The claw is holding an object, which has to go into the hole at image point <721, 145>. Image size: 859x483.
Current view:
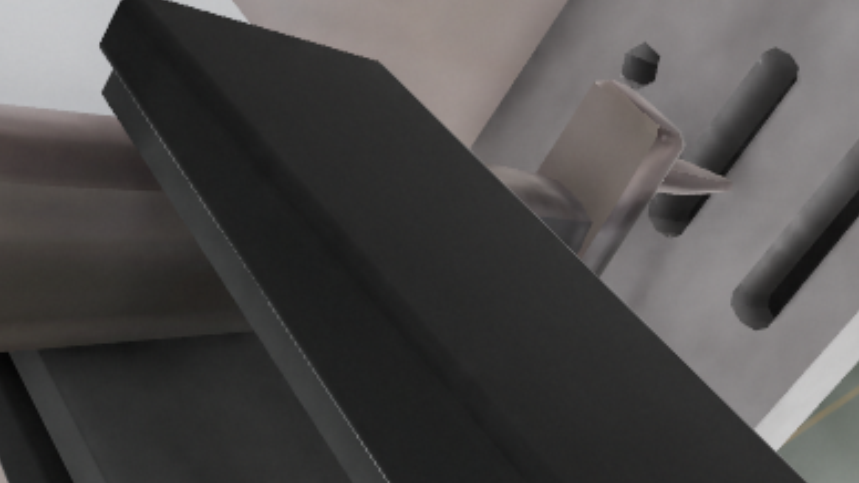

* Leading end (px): [675, 253]
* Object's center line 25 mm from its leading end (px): [573, 251]
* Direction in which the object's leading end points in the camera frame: [0.49, -0.02, 0.87]
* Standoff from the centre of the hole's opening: 0.03 cm
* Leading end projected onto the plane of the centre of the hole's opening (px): [676, 254]
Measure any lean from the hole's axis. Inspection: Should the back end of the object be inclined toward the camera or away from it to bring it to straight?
The back end should be inclined 5° away from the camera.
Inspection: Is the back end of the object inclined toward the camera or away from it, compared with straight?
The back end is inclined 5° toward the camera.
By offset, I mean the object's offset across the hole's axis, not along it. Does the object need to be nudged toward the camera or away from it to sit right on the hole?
Toward it
